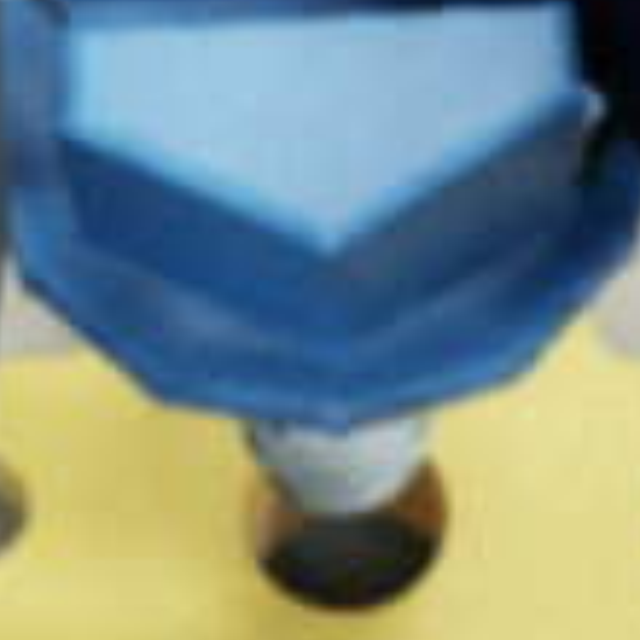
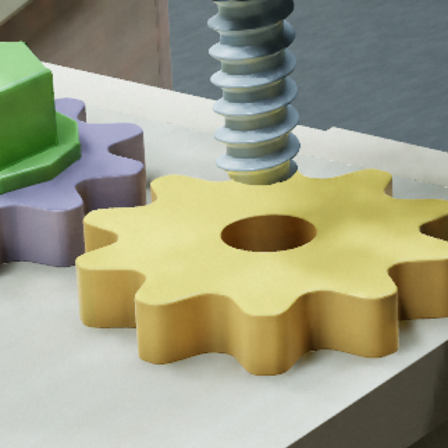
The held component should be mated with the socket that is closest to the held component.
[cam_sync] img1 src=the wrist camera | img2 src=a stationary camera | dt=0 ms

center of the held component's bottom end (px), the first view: (342, 438)
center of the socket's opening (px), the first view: (345, 513)
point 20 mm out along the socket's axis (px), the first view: (341, 406)
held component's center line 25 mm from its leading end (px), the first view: (335, 279)
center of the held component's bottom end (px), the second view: (258, 172)
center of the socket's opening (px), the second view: (268, 232)
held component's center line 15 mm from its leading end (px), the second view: (253, 69)
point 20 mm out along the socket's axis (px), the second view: (262, 96)
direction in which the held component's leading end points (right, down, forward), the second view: [0.03, 0.89, 0.45]
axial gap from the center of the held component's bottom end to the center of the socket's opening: 9.6 mm
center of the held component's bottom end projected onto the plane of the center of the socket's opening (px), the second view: (261, 236)
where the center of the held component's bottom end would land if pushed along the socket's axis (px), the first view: (344, 487)
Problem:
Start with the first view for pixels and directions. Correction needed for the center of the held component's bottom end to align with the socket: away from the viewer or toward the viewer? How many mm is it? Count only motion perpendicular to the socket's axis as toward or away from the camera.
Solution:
1.7 mm toward
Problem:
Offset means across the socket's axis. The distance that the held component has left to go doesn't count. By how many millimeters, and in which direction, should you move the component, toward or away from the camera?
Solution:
1.7 mm toward the camera
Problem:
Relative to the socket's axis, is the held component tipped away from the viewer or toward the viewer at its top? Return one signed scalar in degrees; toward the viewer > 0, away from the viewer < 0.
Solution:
-1
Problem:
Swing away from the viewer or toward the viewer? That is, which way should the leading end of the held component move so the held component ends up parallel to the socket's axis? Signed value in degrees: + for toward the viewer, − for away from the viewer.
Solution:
-1
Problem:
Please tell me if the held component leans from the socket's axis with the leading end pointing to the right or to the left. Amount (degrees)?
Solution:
0°
